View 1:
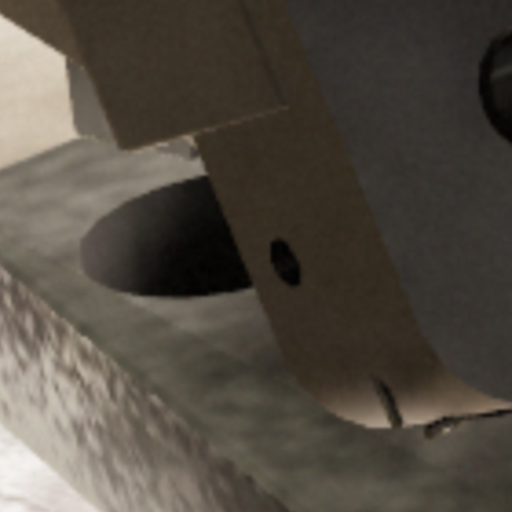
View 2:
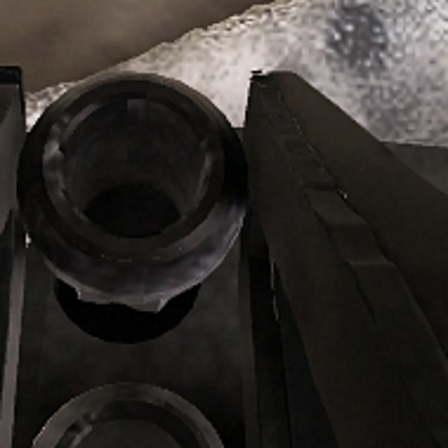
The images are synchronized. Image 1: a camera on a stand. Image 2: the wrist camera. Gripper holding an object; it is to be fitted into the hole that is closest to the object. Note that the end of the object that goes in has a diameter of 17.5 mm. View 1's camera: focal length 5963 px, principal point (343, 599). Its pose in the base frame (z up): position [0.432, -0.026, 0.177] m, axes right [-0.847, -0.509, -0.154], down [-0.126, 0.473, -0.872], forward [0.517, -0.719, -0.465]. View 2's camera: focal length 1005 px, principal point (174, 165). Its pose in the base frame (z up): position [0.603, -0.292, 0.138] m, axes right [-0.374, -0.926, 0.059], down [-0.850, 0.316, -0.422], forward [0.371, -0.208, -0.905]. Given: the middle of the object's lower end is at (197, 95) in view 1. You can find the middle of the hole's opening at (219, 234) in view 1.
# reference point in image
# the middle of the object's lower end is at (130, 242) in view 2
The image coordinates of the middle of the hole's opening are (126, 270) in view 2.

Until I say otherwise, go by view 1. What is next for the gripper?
Tilt the object's top 3 deg to the left and 6 deg further from the camera, pivoting on its lower end. Then push it straight in.
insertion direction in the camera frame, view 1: [0.15, 0.87, 0.46]
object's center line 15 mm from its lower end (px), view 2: (132, 205)
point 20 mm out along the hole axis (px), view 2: (130, 207)
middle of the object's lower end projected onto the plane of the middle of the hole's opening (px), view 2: (128, 270)
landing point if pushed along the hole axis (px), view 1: (221, 232)
